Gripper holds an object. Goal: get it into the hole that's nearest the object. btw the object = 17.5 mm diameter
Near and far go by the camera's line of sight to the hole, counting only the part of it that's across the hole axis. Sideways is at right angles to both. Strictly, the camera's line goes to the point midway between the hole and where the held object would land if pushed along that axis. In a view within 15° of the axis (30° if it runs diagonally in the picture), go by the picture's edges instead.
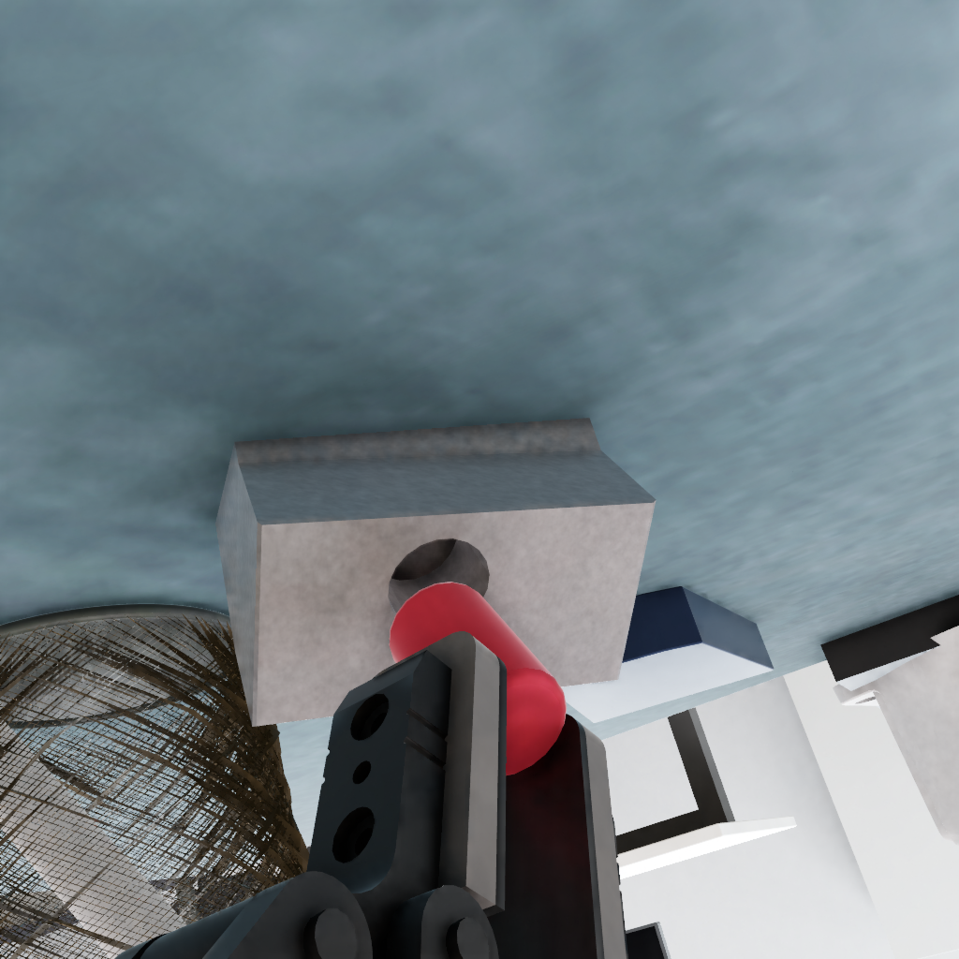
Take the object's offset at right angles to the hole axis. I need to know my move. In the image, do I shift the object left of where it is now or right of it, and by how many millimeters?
Right of it, 3.8 mm

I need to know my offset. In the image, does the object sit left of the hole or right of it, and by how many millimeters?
Left of it, 3.8 mm

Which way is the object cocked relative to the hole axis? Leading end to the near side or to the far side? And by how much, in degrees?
Far side, 1 degree

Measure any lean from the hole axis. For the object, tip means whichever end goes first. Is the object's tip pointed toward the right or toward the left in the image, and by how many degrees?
Toward the left, 5°

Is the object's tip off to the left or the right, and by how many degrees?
The left, 5°

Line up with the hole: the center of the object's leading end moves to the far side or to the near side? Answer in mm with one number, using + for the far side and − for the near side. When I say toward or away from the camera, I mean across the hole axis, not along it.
-0.4

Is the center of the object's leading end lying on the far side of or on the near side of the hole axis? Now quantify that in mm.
Far side, 0.4 mm
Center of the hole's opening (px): (439, 585)
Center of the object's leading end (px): (437, 626)
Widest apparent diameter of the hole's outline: 106 px
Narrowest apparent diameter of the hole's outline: 85 px
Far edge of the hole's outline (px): (460, 622)
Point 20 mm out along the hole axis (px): (478, 651)
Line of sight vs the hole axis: 36 degrees
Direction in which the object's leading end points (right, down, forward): [-0.41, -0.36, 0.84]
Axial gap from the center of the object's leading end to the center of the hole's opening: 9.0 mm
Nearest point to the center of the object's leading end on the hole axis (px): (456, 613)
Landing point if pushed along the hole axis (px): (421, 598)
